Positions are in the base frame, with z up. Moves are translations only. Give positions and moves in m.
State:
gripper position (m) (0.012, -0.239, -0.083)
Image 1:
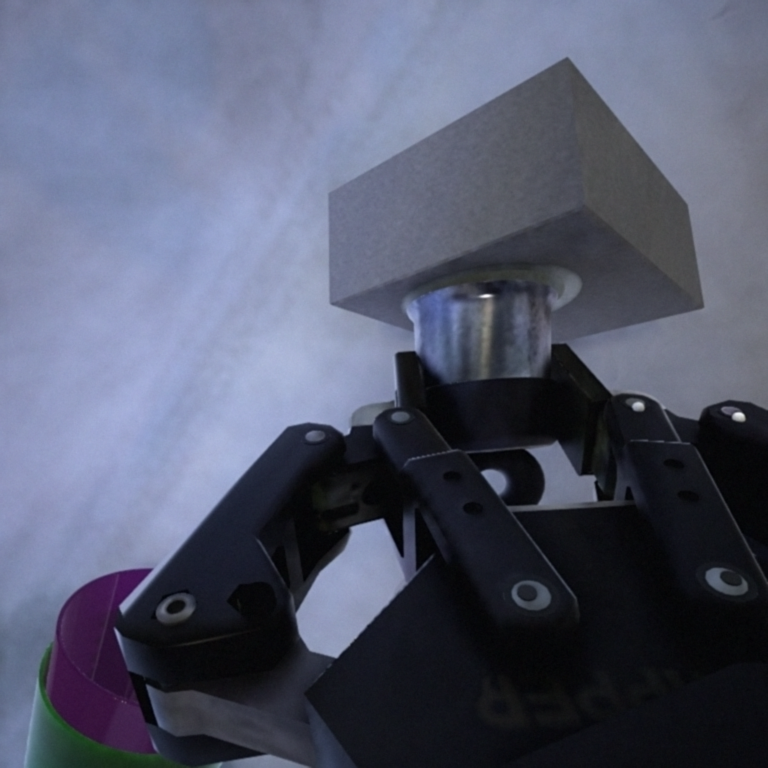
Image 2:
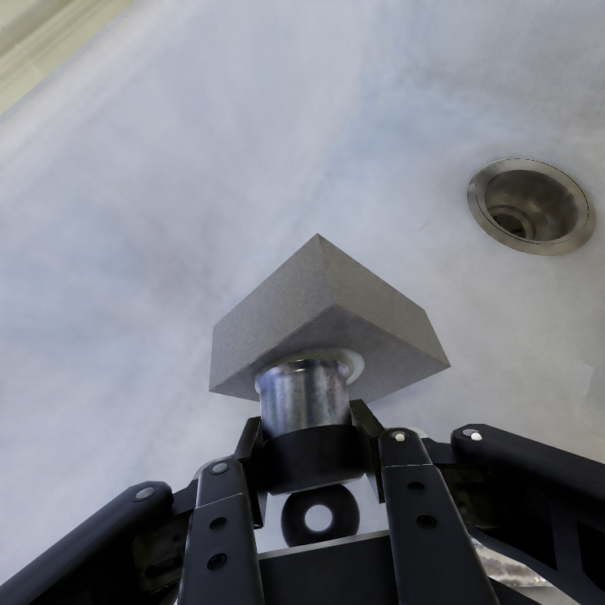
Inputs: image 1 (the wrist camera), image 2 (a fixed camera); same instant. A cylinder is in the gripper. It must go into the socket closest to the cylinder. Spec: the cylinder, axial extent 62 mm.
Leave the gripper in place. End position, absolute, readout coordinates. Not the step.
(0.012, -0.239, -0.083)
